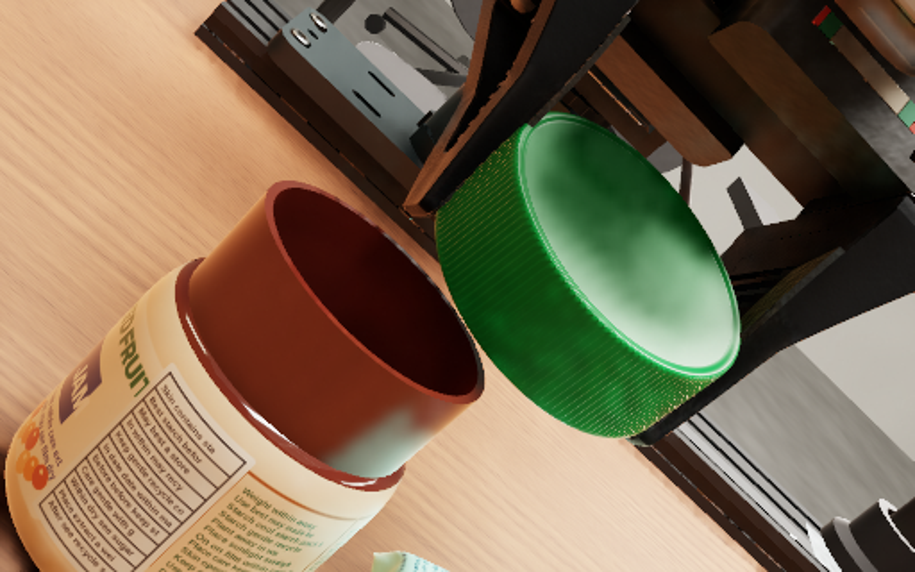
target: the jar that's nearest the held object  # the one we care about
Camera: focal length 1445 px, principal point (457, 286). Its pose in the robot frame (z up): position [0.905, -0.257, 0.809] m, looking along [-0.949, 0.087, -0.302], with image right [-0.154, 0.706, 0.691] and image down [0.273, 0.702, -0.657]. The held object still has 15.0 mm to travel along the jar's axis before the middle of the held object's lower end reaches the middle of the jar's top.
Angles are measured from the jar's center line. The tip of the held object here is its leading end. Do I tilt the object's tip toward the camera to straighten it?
Yes.
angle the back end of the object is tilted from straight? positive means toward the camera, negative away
+15.5°
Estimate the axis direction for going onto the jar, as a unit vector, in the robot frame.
[0.00, 0.00, -1.00]
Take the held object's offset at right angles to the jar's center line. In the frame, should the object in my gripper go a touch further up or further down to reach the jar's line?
up
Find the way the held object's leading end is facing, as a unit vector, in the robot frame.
[-0.27, -0.04, -0.96]
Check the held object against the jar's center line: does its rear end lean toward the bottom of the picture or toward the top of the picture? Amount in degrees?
Down, 3.9°
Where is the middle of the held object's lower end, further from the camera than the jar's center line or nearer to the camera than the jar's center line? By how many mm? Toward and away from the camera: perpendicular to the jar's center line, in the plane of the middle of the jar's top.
Further, 34 mm
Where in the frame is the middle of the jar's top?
(378, 288)
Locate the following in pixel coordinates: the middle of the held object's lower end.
(553, 301)
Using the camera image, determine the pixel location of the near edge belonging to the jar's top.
(332, 322)
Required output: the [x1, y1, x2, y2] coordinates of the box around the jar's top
[264, 179, 485, 403]
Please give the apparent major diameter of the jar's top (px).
295 px
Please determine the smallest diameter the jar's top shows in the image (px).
101 px
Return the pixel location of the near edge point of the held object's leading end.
(491, 363)
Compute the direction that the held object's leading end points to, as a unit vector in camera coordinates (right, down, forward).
[-0.65, 0.53, 0.54]
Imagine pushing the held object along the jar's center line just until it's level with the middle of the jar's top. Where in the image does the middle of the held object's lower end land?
(504, 346)
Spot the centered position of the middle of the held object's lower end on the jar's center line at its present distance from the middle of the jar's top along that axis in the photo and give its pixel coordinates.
(430, 238)
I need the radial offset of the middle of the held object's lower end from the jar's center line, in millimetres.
43 mm
